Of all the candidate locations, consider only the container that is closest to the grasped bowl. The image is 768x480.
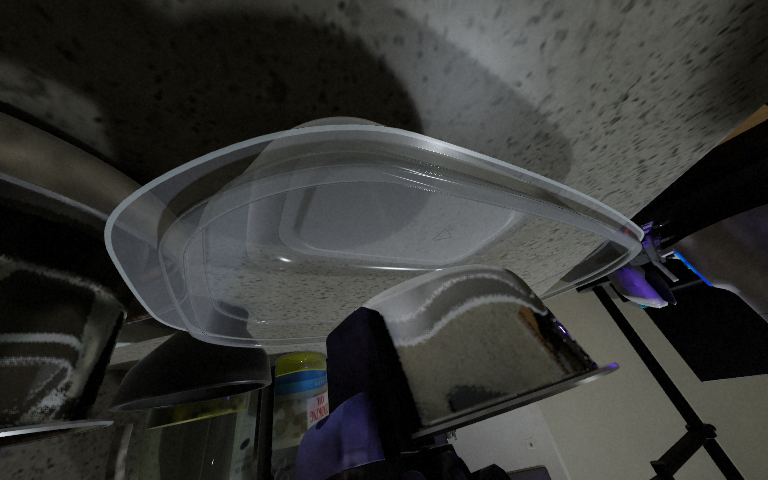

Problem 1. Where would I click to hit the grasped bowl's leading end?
[423, 315]
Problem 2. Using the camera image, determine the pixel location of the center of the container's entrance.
[438, 302]
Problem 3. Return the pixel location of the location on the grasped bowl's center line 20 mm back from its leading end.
[440, 356]
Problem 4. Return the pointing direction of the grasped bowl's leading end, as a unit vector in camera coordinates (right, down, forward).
[-0.27, -0.73, 0.62]
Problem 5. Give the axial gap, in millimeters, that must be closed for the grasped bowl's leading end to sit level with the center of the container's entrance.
6.4 mm
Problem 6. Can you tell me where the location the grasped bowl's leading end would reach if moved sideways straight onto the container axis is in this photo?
[442, 314]
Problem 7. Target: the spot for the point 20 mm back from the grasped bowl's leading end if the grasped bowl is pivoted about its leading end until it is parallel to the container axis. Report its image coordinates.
[435, 358]
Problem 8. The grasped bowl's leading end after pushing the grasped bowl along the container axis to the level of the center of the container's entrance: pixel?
[420, 303]
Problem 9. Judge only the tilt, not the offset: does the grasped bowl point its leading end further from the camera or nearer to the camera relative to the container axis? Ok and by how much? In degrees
5.9° further
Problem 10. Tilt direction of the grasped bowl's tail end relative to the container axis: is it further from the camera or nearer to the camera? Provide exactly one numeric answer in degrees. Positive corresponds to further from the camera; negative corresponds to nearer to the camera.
-5.9
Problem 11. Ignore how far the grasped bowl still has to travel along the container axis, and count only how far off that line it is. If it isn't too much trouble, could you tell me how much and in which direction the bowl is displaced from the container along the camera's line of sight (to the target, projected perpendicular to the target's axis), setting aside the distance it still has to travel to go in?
8.1 mm toward the camera
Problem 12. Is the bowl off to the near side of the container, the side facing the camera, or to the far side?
near
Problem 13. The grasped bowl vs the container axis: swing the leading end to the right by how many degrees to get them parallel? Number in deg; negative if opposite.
6.6
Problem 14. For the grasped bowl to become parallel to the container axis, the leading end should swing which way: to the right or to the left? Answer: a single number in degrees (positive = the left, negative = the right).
-6.6
